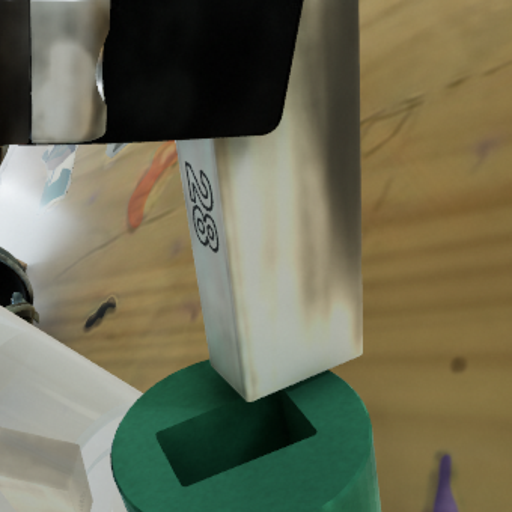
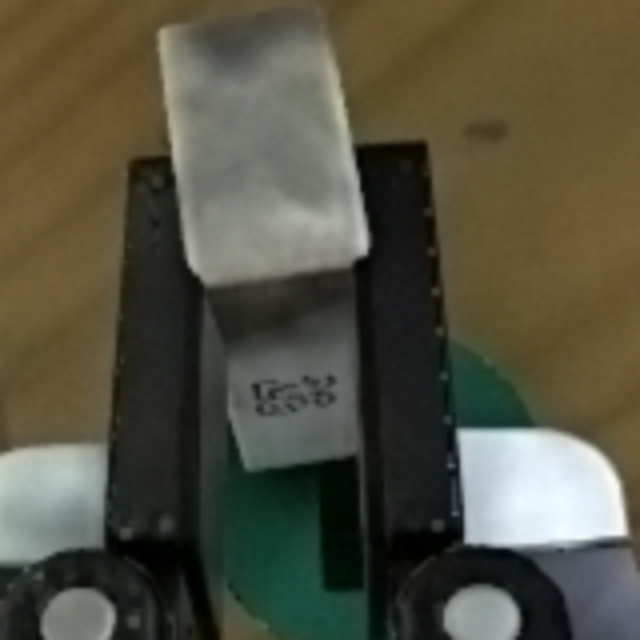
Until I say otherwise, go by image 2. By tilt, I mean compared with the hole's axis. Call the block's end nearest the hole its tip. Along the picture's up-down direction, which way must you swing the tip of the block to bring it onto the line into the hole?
Upward

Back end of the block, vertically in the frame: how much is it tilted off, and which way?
4.9°, up

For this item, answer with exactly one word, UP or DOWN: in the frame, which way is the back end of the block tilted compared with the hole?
UP

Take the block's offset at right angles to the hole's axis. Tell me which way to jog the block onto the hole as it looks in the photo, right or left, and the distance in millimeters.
Right, 12 millimeters

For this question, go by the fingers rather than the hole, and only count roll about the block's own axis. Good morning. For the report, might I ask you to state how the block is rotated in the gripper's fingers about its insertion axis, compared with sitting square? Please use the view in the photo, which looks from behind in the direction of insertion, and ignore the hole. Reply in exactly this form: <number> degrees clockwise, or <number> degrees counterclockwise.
7.1 degrees counterclockwise

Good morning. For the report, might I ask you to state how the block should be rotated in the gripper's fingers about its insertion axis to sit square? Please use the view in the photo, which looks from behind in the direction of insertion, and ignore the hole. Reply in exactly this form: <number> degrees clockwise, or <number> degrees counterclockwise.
7.1 degrees clockwise

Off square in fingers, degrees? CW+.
-7.1°

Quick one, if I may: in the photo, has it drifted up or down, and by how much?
Up, 16 mm

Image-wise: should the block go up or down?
Down

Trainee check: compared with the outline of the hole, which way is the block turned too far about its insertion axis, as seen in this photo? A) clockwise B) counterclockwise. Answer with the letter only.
B
